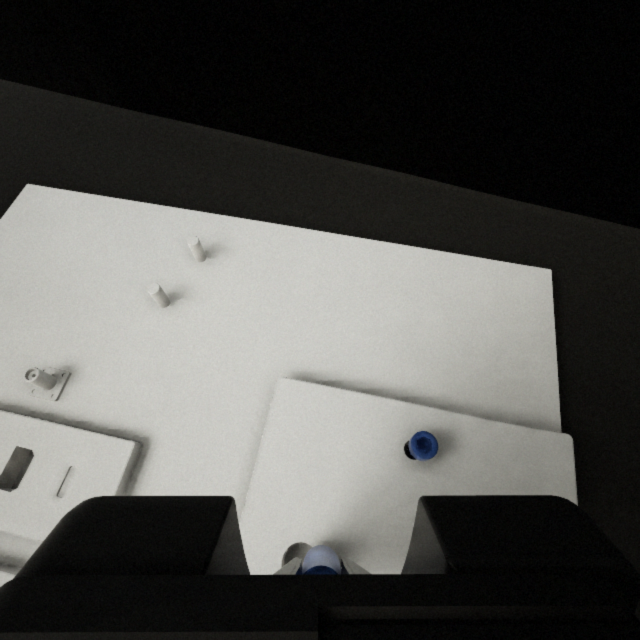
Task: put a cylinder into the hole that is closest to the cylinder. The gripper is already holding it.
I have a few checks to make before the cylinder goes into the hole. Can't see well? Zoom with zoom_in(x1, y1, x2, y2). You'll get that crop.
zoom_in(240, 500, 380, 640)
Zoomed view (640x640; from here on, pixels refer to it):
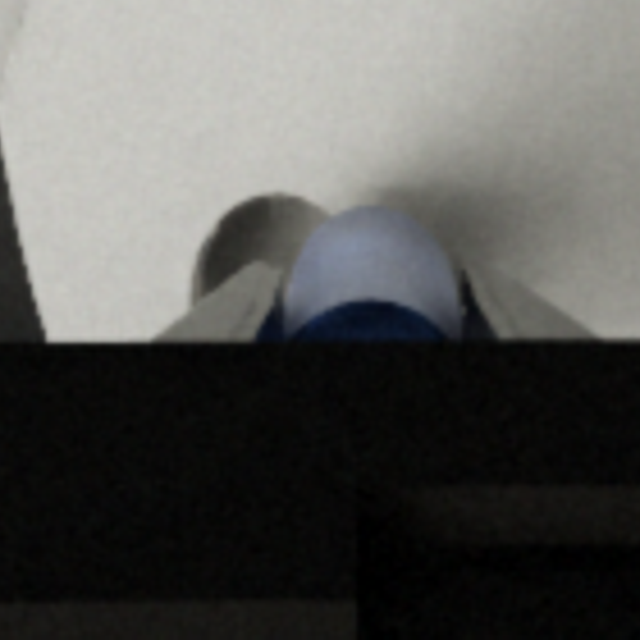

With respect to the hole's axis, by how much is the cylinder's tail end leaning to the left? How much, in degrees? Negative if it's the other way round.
0

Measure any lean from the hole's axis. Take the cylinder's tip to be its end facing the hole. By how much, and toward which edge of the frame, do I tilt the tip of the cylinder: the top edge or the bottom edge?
3° toward the bottom edge

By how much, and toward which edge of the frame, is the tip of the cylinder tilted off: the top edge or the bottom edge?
3° toward the top edge

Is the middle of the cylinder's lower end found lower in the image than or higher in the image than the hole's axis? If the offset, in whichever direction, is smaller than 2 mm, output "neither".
neither

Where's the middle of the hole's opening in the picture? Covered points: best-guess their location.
[276, 294]

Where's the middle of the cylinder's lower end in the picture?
[373, 300]

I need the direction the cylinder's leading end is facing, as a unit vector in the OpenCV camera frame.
[0.01, 0.40, 0.92]

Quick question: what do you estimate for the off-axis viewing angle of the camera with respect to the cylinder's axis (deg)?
9°

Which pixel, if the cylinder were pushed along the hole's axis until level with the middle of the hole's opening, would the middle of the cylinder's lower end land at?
[374, 296]

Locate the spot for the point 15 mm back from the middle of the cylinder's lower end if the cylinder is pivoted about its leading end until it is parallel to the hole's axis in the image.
[372, 320]
